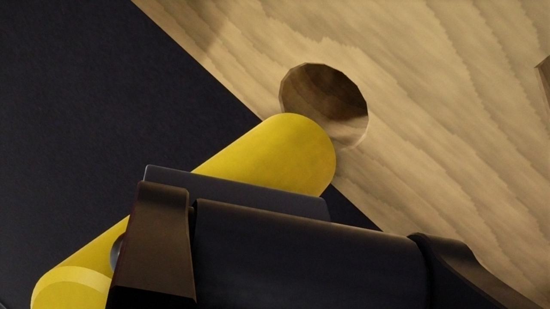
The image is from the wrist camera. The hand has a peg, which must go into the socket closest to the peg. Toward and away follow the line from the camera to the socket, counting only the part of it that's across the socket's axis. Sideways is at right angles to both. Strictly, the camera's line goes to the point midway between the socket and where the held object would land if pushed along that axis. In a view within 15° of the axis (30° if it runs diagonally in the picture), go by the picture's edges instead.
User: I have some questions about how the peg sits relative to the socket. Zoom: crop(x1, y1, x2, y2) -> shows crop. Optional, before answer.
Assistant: crop(200, 0, 420, 220)
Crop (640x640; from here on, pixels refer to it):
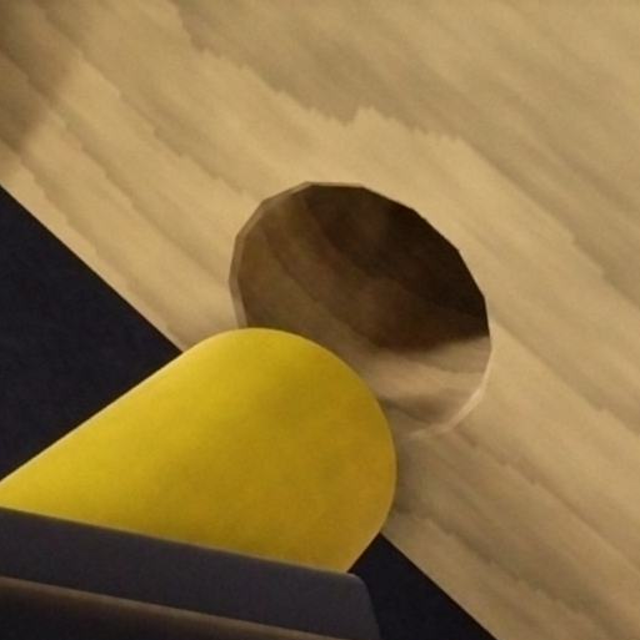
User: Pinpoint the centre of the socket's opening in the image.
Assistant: (357, 316)
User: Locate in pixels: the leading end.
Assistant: (274, 450)
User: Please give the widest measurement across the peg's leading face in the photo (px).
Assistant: 263 px
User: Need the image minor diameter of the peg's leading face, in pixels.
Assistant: 229 px
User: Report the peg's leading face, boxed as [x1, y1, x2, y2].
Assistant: [155, 324, 401, 571]
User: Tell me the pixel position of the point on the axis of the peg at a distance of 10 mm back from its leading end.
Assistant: (208, 511)
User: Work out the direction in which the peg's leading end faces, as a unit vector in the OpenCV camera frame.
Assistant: [0.38, -0.33, 0.86]
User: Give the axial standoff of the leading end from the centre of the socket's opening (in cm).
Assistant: 0.42 cm
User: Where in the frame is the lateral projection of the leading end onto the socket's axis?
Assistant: (324, 351)
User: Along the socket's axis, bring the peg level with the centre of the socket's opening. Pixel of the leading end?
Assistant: (307, 414)
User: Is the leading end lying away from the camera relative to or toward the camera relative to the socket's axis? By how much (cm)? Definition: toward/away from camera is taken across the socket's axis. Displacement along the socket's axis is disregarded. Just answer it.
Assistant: Away, 0.85 cm
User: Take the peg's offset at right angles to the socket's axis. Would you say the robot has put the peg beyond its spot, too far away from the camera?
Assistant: Yes
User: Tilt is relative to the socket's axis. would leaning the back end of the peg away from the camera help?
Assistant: yes
